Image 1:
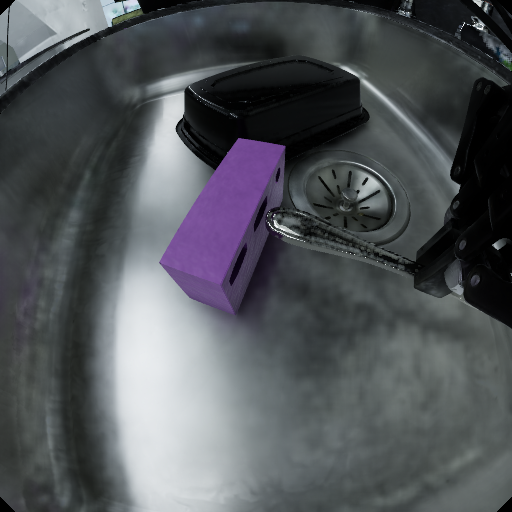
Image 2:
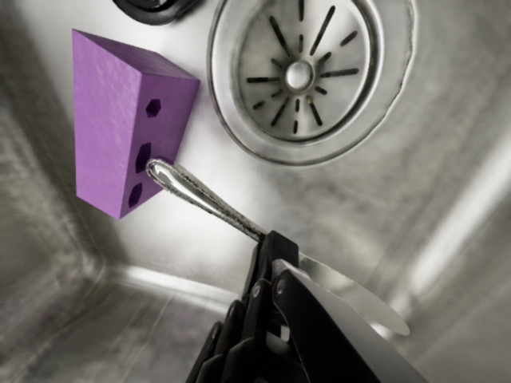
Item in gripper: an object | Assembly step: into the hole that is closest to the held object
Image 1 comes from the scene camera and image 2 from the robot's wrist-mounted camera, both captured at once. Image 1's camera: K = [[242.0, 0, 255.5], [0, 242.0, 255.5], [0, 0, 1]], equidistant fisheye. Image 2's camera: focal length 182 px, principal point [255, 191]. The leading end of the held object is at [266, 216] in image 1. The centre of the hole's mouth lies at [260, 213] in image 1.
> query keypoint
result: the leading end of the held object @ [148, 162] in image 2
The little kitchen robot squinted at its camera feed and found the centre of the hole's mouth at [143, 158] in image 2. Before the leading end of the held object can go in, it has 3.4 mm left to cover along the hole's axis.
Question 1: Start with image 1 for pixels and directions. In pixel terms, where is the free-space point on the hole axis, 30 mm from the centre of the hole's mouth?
[312, 227]
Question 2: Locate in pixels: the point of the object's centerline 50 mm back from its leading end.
[351, 246]
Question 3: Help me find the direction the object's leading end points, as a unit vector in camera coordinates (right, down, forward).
[-0.92, -0.33, 0.21]
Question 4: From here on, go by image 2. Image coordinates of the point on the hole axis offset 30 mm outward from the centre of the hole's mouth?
[184, 183]
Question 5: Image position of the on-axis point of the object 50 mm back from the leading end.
[215, 205]
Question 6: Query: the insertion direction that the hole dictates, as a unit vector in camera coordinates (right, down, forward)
[-0.85, -0.53, -0.06]
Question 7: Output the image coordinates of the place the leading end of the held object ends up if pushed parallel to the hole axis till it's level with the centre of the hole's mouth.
[143, 159]
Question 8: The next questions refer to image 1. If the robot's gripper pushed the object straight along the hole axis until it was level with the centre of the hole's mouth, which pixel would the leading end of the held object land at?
[260, 215]
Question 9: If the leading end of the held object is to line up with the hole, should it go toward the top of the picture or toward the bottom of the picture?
up
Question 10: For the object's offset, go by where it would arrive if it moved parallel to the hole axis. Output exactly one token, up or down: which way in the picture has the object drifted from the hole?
down
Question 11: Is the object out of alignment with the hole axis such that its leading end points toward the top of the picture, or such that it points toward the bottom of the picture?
up
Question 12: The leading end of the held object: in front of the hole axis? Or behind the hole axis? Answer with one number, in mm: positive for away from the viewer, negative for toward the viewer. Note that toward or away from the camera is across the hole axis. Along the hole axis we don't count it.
+0.1
